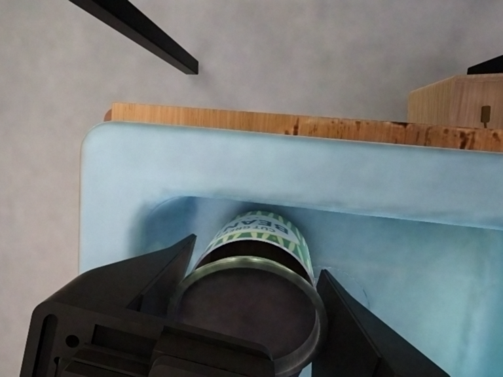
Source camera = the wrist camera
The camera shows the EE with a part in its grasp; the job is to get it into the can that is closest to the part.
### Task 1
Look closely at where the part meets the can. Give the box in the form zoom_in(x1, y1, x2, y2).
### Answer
zoom_in(100, 127, 350, 377)
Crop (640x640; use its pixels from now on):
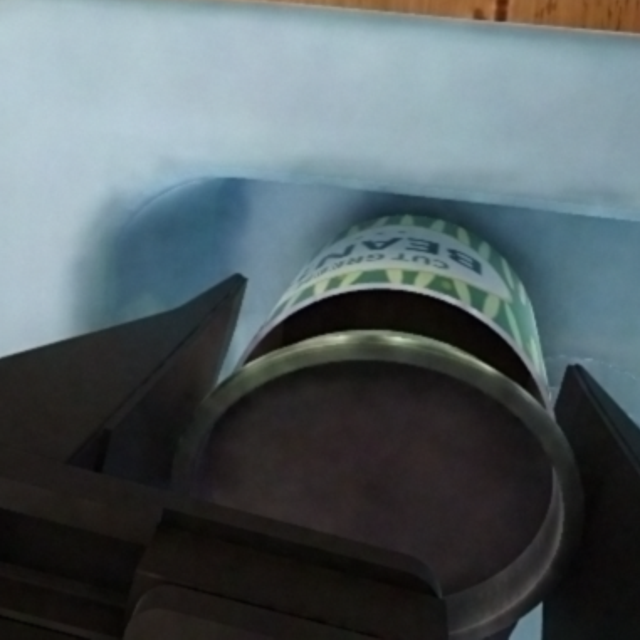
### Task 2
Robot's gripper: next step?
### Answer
Tilt the part's tail end 4° left and 14° closer to the camera, pivoting on its leading end. Shift the part 0.0011 m farther from the camera. Then guide it straight in.
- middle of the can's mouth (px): [385, 447]
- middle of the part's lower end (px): [379, 470]
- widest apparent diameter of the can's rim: 331 px
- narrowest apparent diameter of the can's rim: 303 px
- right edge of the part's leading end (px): [547, 500]
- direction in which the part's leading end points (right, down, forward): [0.07, -0.40, 0.91]
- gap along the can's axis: 0.0103 m
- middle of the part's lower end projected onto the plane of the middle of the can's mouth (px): [385, 441]
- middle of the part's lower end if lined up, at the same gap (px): [379, 476]
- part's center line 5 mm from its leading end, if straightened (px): [375, 486]
